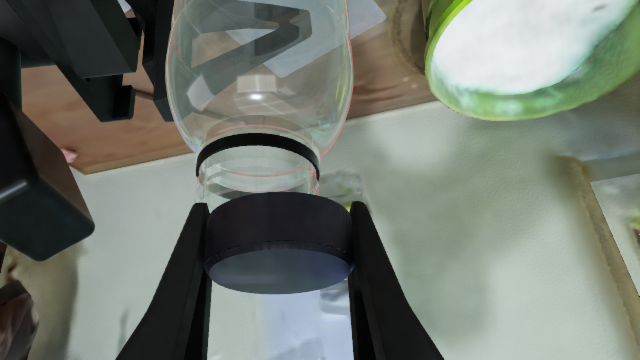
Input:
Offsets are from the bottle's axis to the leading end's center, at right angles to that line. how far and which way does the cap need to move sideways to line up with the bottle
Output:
7 mm left

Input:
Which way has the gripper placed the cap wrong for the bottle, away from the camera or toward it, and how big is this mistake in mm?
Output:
Toward the camera, 15 mm.
